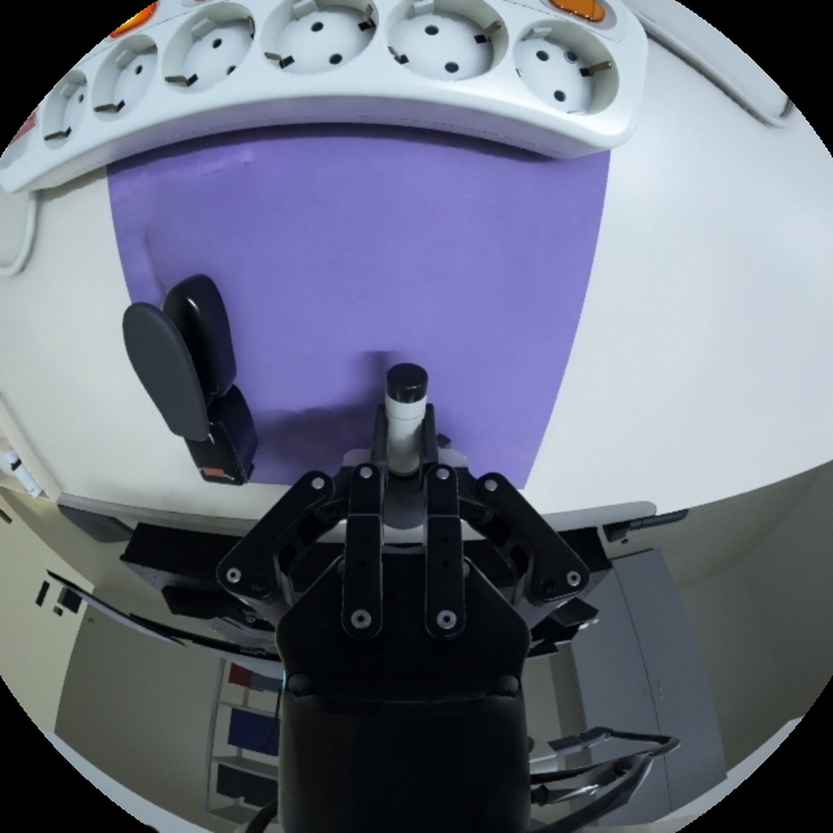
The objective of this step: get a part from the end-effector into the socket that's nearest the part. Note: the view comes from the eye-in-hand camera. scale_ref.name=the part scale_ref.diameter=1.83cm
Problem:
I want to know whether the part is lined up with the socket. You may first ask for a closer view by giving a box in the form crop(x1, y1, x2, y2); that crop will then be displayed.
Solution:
crop(290, 330, 480, 520)
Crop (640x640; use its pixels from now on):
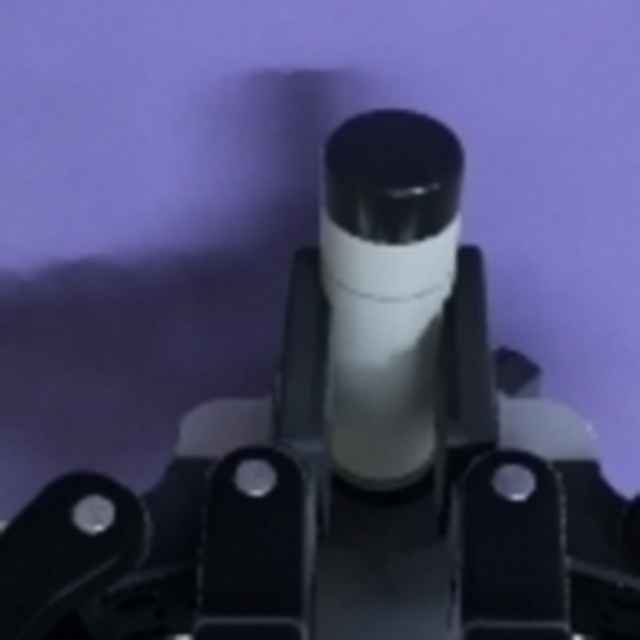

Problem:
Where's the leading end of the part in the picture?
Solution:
[379, 446]

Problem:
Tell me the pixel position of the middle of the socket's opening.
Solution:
[384, 461]

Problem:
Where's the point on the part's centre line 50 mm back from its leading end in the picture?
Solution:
[391, 206]

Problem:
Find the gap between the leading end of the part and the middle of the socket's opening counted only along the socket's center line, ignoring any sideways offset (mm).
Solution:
6 mm

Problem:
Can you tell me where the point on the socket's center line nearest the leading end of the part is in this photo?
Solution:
[384, 436]

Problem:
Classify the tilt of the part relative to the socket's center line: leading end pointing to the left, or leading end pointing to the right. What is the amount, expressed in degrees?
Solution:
Left, 1°

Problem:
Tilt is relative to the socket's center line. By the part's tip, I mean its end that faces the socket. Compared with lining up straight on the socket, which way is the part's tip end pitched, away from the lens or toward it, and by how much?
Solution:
Away from the lens, 5°

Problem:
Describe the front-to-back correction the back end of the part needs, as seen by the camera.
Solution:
Leaning away from the camera

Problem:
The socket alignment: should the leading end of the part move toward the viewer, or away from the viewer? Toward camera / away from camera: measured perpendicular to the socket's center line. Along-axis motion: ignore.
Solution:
Away

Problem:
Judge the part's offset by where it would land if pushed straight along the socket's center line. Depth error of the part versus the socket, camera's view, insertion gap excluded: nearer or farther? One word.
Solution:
nearer
